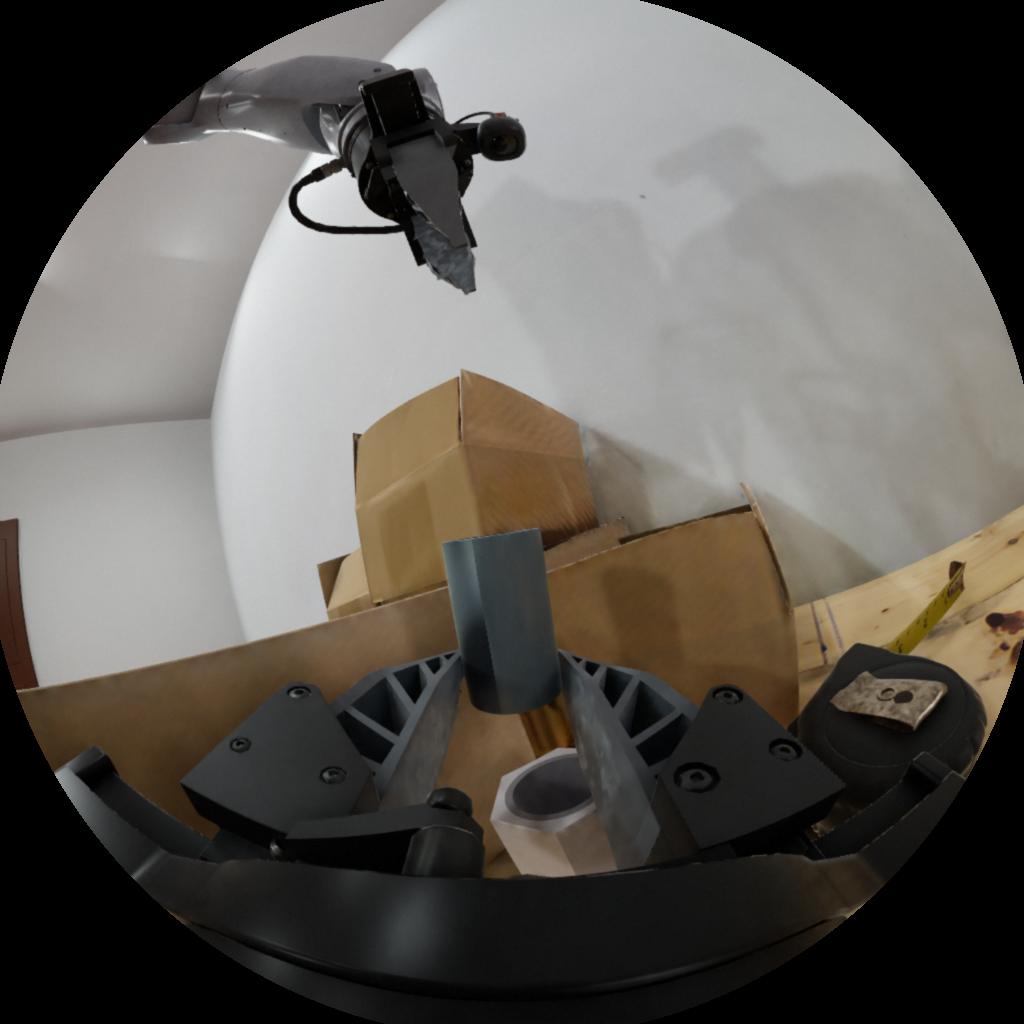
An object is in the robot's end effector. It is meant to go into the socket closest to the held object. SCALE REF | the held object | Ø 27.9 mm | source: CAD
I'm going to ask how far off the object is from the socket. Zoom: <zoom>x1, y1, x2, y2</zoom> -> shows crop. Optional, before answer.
<zoom>380, 440, 840, 900</zoom>
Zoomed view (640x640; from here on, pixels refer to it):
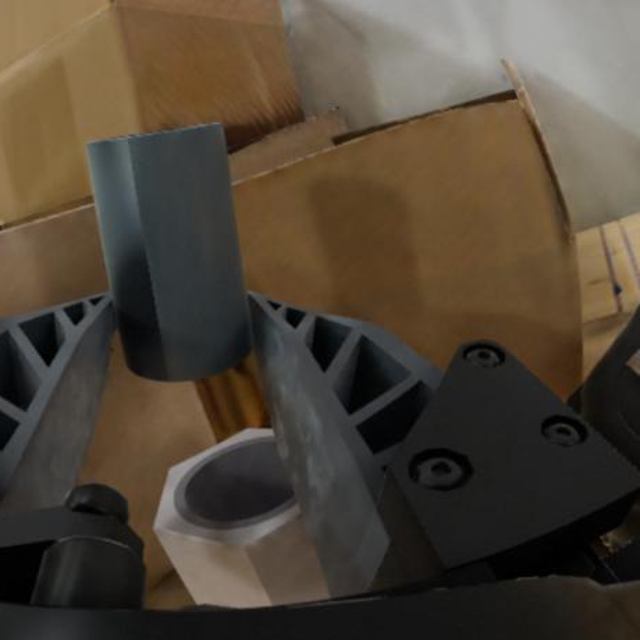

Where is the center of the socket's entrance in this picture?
(246,478)

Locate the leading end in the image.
(189,351)

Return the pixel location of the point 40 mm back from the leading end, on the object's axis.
(160,172)

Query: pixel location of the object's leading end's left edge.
(125,362)

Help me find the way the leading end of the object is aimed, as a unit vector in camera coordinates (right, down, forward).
[0.15, 0.99, -0.04]

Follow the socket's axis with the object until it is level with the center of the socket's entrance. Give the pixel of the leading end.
(237,471)

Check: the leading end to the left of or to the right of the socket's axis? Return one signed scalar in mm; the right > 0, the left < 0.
-1.2

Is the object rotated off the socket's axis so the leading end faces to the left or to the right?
Left

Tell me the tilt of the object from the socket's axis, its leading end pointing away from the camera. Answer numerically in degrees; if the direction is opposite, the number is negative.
+6

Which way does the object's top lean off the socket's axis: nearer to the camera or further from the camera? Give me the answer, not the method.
Nearer

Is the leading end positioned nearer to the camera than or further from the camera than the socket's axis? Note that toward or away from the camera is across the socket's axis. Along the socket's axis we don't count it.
Further
